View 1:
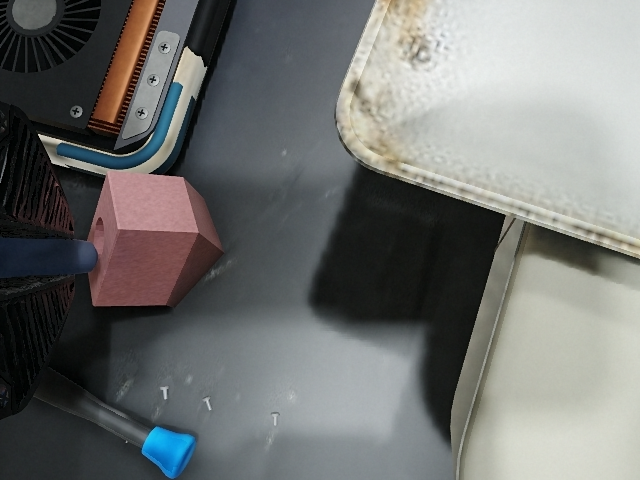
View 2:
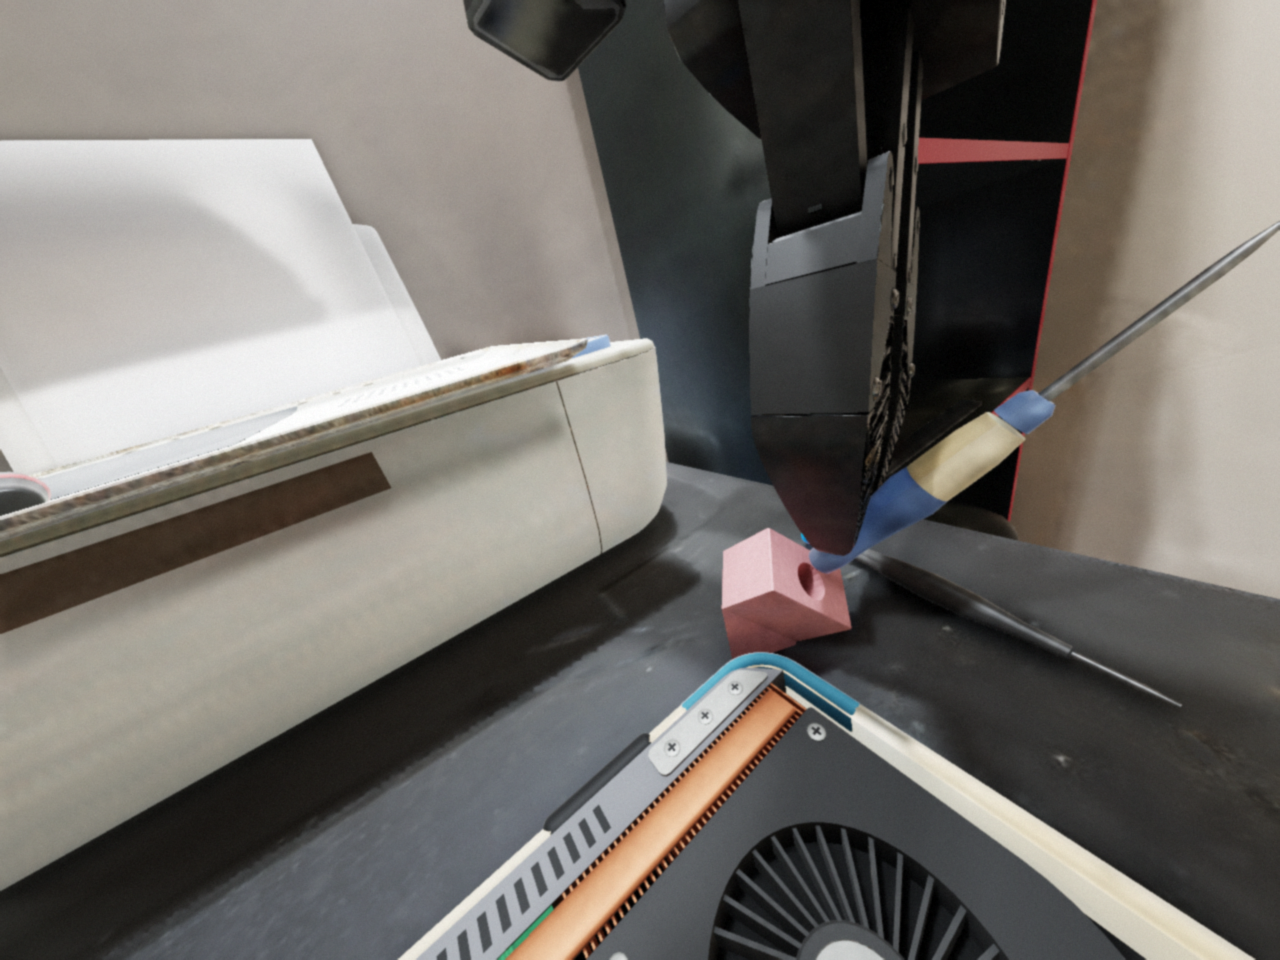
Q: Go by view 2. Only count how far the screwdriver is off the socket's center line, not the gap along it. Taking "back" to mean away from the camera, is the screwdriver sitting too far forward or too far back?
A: too far back
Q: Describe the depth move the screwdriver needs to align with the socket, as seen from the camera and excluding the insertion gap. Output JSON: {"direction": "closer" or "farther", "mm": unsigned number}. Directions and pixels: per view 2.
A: {"direction": "closer", "mm": 4.7}
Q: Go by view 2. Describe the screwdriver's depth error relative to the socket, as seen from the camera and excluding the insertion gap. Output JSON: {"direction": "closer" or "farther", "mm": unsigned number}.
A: {"direction": "farther", "mm": 4.7}
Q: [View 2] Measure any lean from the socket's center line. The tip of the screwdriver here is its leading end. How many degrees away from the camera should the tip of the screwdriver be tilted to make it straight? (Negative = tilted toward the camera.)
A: -3°
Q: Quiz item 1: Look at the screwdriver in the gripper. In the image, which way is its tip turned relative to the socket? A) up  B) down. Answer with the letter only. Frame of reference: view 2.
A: B
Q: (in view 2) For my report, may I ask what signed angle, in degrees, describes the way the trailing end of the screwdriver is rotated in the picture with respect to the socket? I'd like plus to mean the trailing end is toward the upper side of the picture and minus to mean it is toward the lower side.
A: +12°
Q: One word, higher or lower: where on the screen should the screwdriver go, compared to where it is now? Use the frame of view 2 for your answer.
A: lower
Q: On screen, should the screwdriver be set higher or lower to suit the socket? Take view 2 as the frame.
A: lower
